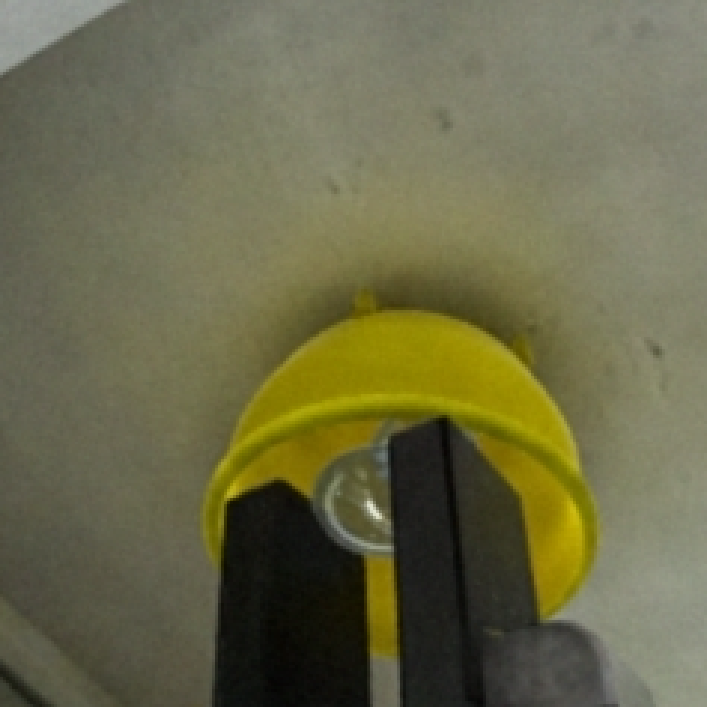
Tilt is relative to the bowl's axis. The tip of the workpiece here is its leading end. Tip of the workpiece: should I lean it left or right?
Right.
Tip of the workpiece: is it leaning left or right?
Left.
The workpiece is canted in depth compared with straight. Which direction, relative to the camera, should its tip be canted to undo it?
Away from the camera
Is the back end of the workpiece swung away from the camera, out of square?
Yes
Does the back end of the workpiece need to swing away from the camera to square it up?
No
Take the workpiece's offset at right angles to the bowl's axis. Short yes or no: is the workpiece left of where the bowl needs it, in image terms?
Yes
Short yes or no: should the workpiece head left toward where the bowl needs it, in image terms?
No
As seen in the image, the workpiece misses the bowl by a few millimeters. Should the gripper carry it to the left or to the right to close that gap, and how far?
To the right, 1.9 mm
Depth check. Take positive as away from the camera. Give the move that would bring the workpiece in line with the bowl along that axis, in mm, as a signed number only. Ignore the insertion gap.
+19.7
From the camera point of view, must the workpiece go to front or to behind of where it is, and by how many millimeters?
To behind, 19.7 mm
